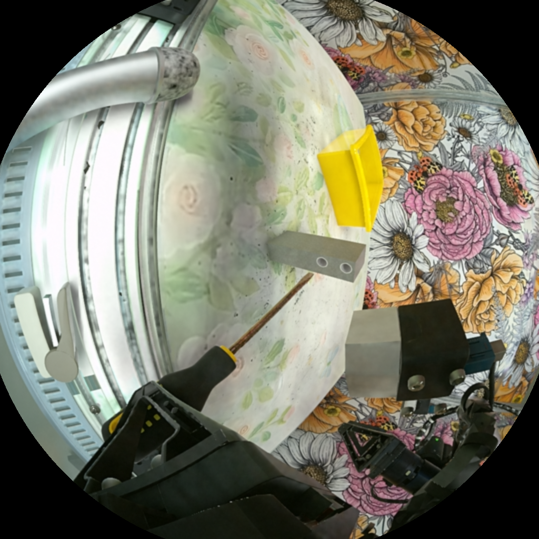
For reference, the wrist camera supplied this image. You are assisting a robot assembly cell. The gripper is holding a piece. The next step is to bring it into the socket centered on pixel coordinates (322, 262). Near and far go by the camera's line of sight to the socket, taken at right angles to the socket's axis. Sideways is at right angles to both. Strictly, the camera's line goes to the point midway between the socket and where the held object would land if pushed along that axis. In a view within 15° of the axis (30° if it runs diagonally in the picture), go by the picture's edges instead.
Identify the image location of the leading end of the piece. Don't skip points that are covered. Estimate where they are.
(311, 273)
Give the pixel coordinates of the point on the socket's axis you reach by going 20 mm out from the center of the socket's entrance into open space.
(313, 272)
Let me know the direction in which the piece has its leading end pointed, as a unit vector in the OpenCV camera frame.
[0.62, -0.48, 0.62]
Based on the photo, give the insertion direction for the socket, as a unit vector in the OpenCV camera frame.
[0.61, -0.49, 0.62]
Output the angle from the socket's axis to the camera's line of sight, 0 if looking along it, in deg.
39 degrees
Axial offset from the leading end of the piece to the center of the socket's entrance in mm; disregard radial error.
33 mm
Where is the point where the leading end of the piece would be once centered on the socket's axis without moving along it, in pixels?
(306, 279)
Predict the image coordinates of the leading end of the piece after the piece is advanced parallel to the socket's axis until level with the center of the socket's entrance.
(326, 256)
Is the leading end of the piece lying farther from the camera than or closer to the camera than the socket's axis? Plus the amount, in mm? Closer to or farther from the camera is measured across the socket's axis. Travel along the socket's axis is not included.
closer, 9 mm
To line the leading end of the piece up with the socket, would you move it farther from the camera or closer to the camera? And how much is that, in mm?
farther, 9 mm
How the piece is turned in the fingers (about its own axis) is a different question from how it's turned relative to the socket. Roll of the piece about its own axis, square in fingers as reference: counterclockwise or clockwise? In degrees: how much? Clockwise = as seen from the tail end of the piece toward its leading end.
Unclear from this view: somewhere between 53 degrees clockwise and 3 degrees clockwise. I'd look again from closer, or from another side.
